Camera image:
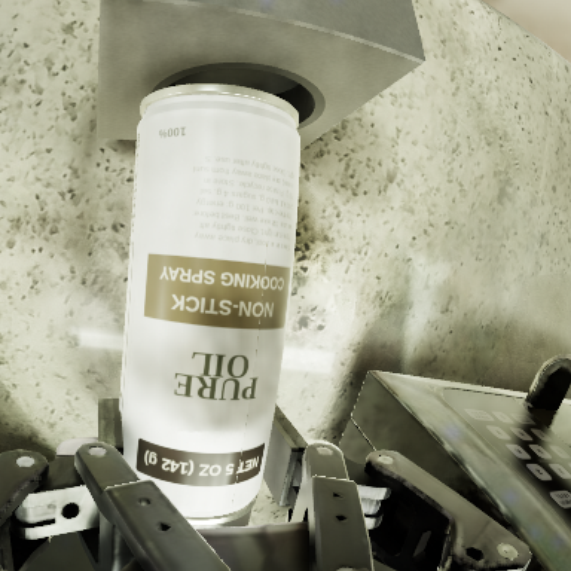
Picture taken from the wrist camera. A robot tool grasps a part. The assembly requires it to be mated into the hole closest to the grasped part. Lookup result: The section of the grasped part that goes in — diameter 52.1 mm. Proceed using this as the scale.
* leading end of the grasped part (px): [219, 111]
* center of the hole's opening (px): [237, 105]
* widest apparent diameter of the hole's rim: 155 px
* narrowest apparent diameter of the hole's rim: 66 px
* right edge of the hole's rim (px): [314, 109]
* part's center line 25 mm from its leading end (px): [216, 185]
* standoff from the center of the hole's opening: 5.6 mm
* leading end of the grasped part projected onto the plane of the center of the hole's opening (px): [219, 96]
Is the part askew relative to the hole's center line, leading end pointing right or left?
right
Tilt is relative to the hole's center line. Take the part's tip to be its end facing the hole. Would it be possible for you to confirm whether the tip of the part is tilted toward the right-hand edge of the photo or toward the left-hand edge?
It is tilted toward the right-hand edge.
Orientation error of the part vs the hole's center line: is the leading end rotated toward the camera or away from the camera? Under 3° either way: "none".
toward
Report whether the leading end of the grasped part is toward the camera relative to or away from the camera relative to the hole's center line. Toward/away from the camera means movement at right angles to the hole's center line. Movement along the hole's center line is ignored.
toward
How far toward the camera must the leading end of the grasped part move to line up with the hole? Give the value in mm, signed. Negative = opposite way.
-7.0
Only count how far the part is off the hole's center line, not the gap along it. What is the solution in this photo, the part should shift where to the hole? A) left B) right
B
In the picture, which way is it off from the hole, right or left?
left
